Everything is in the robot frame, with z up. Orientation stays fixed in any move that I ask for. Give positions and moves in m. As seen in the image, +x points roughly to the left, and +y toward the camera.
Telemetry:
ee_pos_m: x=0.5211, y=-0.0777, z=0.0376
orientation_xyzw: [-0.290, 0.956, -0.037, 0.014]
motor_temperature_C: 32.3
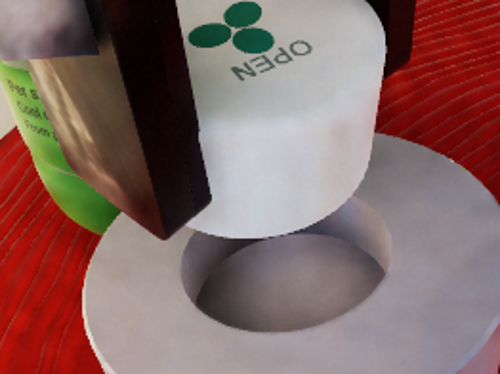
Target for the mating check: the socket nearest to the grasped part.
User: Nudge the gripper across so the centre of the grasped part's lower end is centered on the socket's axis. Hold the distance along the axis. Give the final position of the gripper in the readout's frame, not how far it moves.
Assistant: x=0.5192, y=-0.0766, z=0.0376
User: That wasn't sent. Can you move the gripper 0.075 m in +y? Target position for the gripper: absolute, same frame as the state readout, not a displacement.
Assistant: x=0.5211, y=-0.0027, z=0.0376
